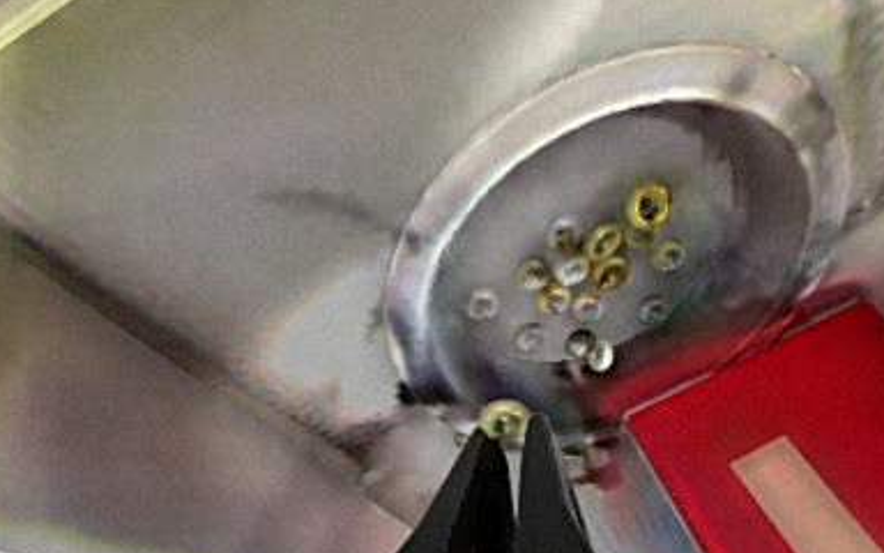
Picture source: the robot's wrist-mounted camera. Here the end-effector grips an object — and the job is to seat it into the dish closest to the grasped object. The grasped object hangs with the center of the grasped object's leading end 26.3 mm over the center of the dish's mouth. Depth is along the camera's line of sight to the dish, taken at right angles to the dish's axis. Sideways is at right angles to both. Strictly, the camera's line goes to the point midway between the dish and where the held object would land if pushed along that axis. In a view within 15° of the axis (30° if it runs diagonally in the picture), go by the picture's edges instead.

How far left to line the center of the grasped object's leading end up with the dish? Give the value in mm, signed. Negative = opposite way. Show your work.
Leading end at [505, 414], dish at [615, 309]
Gap along the axis ≈ 26.3 mm
Pushed straight in, it lands at [479, 330]
Its miss has a component of 133.9 px left
Scale that way ≈ 4.23 px/mm
Offset = 133.9 / 4.23 = 31.7 mm
=> -31.7
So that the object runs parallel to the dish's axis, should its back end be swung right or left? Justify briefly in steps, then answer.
Leading end at [505, 414]
10 mm back along its center line: [506, 452]
If it were straight, that would be at [517, 452]
The difference has a component of 10.1 px left
At about 4.88 px/mm, that's 10.1 / 4.88 = 2.1 mm
Its back end leans asin(2.1 / 10) = 12° that way, so its leading end points right
=> Right
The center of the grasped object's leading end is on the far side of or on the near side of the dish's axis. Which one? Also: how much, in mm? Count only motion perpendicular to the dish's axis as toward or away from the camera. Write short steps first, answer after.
Leading end at [505, 414], dish at [615, 309]
Gap along the axis ≈ 26.3 mm
Pushed straight in, it lands at [479, 330]
Its miss has a component of 37.0 px to the near side
Scale that way ≈ 2.98 px/mm
Offset = 37.0 / 2.98 = 12.4 mm
=> Near side, 12.4 mm
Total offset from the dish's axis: 34.0 mm
